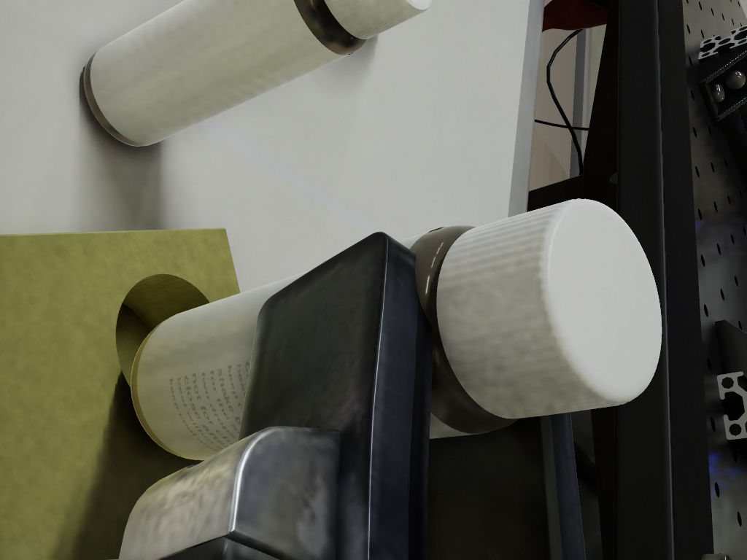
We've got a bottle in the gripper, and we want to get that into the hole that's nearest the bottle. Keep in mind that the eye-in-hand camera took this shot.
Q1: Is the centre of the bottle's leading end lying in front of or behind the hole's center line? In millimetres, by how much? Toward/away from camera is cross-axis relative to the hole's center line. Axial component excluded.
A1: In front, 3 mm

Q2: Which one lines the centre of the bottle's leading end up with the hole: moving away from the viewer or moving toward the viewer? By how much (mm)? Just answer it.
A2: Away, 3 mm

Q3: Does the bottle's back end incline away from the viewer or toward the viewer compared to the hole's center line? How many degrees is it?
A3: Toward, 13°

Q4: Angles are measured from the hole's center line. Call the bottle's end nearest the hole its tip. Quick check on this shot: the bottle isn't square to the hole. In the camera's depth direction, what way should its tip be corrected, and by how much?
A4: Toward the camera, 13°

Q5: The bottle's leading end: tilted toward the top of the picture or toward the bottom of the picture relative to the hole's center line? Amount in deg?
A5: 0°

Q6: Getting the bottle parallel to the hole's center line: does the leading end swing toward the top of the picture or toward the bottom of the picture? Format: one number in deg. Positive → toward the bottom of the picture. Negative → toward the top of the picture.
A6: 0
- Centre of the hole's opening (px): (175, 346)
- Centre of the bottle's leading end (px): (192, 386)
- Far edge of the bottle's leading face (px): (250, 370)
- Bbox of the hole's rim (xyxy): [115, 274, 227, 420]
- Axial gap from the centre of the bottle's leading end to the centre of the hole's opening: 5 mm
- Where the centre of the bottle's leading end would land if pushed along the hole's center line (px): (172, 391)
